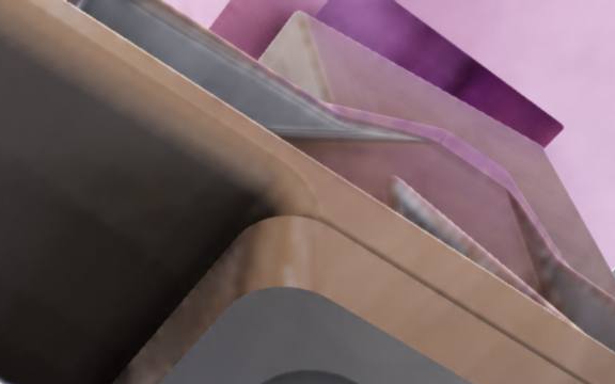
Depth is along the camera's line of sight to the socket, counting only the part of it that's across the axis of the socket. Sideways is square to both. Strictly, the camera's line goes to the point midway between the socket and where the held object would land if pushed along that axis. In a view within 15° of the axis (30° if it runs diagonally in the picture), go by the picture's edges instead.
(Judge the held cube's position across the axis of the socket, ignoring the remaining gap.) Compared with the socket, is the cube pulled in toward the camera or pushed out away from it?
Pulled in

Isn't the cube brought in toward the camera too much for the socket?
Yes

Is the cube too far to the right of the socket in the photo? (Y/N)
N

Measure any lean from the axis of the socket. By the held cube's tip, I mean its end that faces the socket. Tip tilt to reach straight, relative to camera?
3° away from the camera.

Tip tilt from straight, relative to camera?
3° toward the camera.

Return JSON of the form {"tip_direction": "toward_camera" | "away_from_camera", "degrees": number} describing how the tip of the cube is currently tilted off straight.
{"tip_direction": "toward_camera", "degrees": 3}

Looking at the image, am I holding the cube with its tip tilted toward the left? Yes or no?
No

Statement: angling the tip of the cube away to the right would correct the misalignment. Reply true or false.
false

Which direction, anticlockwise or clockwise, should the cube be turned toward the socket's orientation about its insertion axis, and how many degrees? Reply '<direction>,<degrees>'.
clockwise,5

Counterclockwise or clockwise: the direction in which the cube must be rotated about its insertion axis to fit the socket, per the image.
clockwise

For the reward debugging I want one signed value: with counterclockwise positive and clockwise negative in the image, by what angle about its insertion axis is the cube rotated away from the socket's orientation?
5°
